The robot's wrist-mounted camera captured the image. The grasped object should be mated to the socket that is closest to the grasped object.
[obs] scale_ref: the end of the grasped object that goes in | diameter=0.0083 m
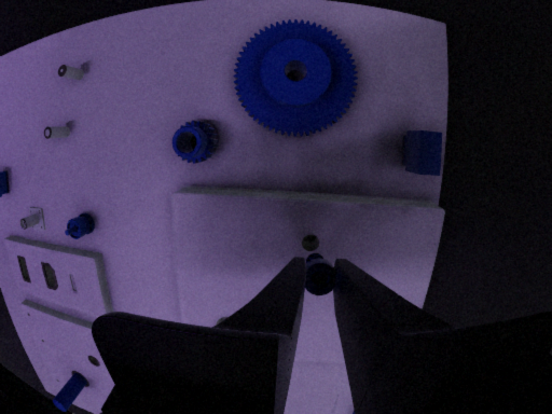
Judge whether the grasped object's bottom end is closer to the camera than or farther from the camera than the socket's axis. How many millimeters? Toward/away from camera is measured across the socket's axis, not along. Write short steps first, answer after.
Leading end at [315, 261], socket at [310, 243]
Gap along the axis ≈ 17.4 mm
Pushed straight in, it lands at [312, 247]
Its miss has a component of 4.9 px farther from the camera
Scale that way ≈ 1.79 px/mm
Offset = 4.9 / 1.79 = 2.7 mm
Answer: 2.7 mm farther
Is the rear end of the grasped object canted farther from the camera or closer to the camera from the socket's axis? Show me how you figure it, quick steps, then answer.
If it were straight, the grasped object would be seen about 25° from end-on
It's seen about 14° from end-on
Its rear end leans 25 - 14 = 11° closer to the camera, so its leading end points farther from the camera
Answer: Closer
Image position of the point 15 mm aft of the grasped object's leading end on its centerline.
[316, 270]
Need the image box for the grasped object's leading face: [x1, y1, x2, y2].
[306, 252, 323, 269]
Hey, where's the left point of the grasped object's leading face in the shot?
[306, 263]
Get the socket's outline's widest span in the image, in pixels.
17
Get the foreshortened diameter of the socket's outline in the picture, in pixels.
16
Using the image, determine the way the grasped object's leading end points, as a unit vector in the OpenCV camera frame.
[0.08, -0.06, 1.00]
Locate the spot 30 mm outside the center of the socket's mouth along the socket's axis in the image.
[315, 268]
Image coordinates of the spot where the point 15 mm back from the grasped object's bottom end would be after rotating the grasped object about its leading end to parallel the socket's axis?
[317, 276]
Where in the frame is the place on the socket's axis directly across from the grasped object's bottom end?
[313, 256]
